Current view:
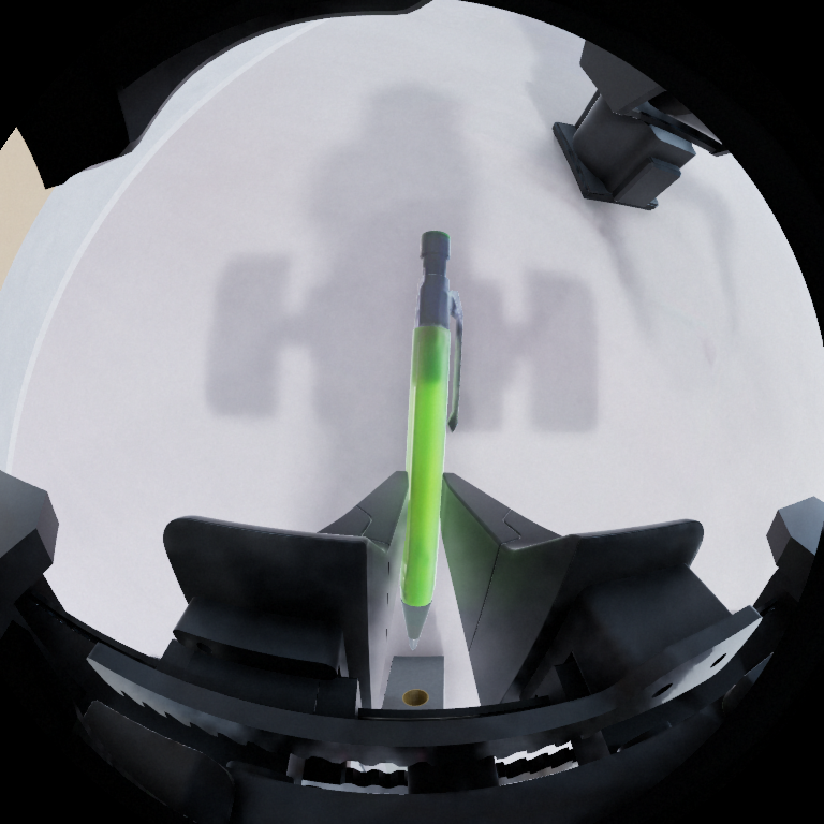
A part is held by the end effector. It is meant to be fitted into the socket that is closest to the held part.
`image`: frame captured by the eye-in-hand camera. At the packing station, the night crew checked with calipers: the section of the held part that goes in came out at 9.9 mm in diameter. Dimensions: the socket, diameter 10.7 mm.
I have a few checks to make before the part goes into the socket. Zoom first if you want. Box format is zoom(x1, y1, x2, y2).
zoom(320, 570, 510, 760)
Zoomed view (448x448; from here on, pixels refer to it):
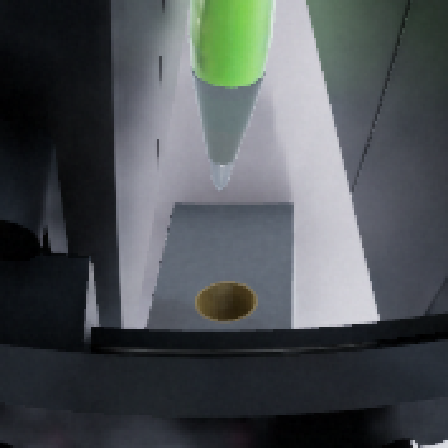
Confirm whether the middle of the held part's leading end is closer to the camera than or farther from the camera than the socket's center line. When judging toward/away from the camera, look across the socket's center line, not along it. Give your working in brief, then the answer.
Leading end at [219, 191], socket at [226, 301]
Gap along the axis ≈ 31.9 mm
Pushed straight in, it lands at [230, 310]
Its miss has a component of 9.0 px closer to the camera
Scale that way ≈ 3.52 px/mm
Offset = 9.0 / 3.52 = 2.6 mm
So: Closer
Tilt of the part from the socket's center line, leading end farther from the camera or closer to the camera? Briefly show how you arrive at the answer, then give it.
If it were straight, the part would be seen about 51° from end-on
It's seen about 49° from end-on
Its back end leans 51 - 49 = 2° closer to the camera, so its leading end points farther from the camera
So: Farther
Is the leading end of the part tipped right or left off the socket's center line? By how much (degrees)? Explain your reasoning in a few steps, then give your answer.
Leading end at [219, 191]
30 mm back along its center line: [229, 47]
If it were straight, that would be at [207, 44]
The difference has a component of 22.1 px right
At about 6.6 px/mm, that's 22.1 / 6.6 = 3.3 mm
Its back end leans asin(3.3 / 30) = 6° that way, so its leading end points left
So: Left, 6°
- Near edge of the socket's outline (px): [227, 320]
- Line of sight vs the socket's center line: 43°
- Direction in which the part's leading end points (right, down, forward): [-0.05, 1.00, 0.01]
